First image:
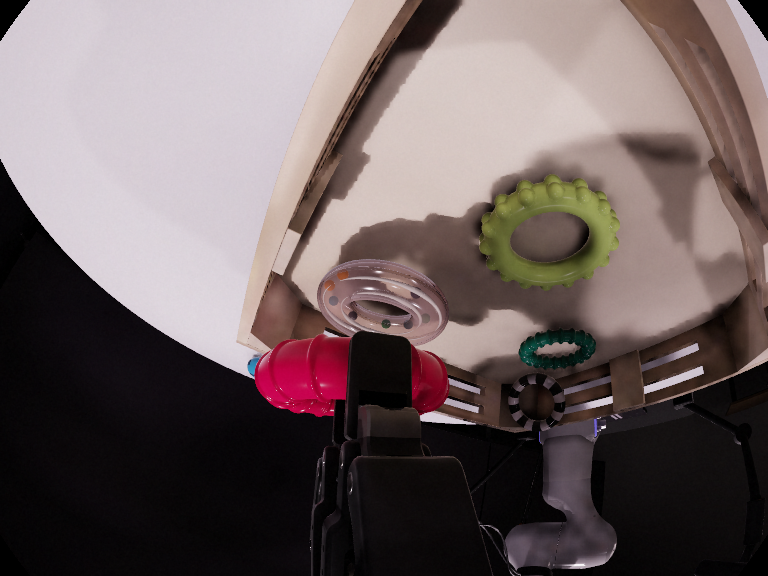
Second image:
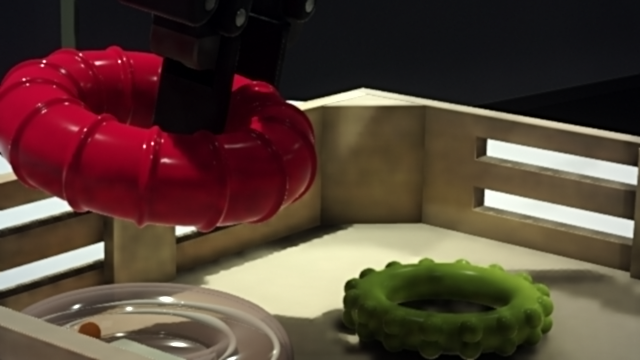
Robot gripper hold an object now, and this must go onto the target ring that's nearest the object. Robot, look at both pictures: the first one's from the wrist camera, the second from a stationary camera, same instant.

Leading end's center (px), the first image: (353, 359)
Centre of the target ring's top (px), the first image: (378, 324)
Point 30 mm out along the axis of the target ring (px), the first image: (367, 369)
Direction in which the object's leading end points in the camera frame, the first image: [0.01, -0.87, 0.49]
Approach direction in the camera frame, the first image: [0.19, -0.82, 0.54]
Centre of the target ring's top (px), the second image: (141, 321)
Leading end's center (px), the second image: (148, 177)
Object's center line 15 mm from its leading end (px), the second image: (156, 129)
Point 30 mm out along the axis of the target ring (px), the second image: (140, 217)
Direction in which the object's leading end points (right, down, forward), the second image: [-0.19, 0.92, 0.35]
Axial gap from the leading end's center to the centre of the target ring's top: 35 mm
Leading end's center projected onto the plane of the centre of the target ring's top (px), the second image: (149, 290)
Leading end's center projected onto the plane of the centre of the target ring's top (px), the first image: (368, 301)
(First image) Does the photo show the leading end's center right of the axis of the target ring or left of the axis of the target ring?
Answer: Left
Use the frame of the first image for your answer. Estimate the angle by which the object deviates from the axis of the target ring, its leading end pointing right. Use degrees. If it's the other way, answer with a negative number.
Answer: -11
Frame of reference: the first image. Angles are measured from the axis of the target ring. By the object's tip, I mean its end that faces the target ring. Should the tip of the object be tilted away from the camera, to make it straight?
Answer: Yes
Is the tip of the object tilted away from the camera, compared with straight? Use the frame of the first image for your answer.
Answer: No
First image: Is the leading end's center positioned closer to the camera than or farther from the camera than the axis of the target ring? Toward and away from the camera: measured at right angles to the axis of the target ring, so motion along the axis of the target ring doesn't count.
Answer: Closer
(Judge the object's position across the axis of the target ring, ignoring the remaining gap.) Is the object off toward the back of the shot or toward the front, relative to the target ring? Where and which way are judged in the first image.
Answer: Toward the front
